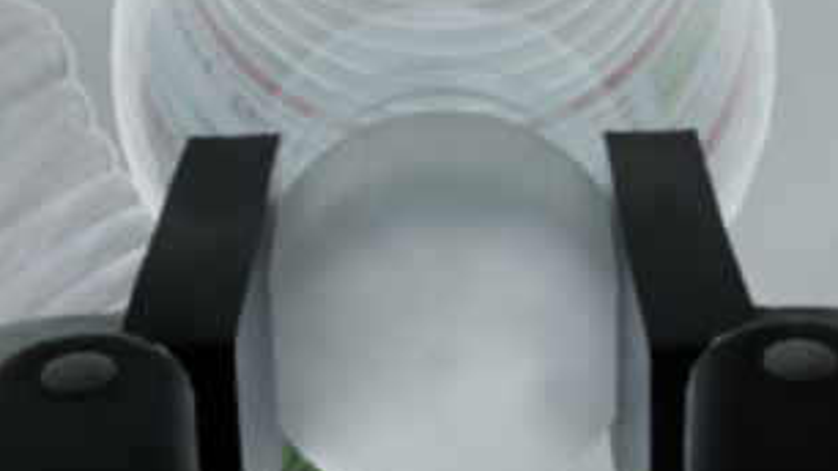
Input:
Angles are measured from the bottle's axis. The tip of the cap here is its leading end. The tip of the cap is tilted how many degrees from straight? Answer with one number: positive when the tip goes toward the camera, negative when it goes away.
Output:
-2°
